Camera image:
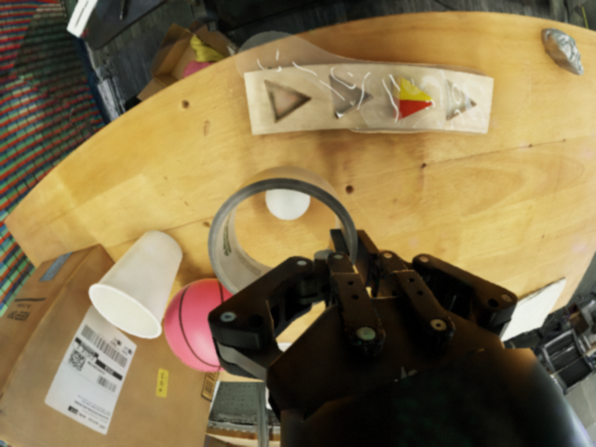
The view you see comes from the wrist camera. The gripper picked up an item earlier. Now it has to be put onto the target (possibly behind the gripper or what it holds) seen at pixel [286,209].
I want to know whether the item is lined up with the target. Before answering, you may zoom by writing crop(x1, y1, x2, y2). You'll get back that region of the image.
crop(170, 140, 350, 320)
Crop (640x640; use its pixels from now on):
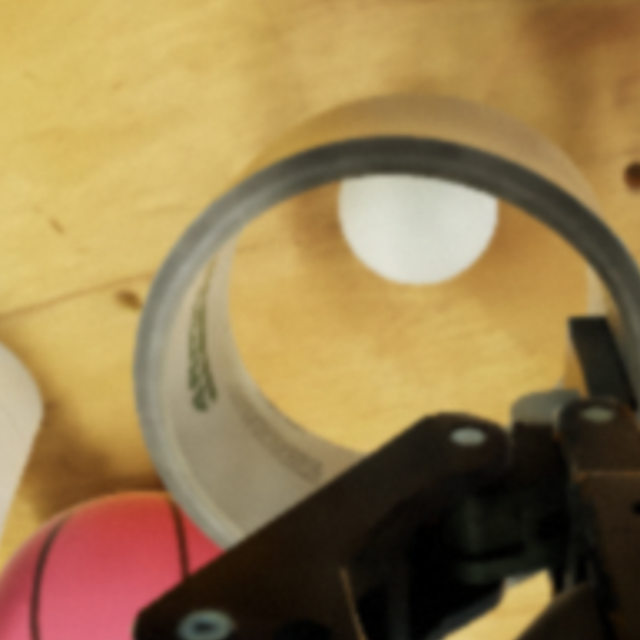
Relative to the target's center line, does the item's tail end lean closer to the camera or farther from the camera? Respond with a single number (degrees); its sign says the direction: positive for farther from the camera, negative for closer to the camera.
-15
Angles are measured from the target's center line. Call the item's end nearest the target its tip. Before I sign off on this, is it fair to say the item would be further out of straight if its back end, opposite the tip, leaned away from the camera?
No
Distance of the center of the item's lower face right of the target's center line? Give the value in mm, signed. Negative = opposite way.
-0.1
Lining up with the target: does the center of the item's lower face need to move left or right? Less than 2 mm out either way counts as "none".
none
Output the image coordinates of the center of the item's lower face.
(403, 297)
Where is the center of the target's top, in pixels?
(412, 245)
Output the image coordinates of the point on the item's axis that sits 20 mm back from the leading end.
(398, 333)
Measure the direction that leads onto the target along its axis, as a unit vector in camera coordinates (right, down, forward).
[0.04, -0.57, 0.82]
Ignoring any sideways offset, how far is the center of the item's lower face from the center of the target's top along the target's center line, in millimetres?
20.9 mm
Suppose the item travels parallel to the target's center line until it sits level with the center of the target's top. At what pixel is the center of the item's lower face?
(411, 246)
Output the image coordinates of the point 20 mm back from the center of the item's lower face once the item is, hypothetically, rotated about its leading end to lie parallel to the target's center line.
(395, 355)
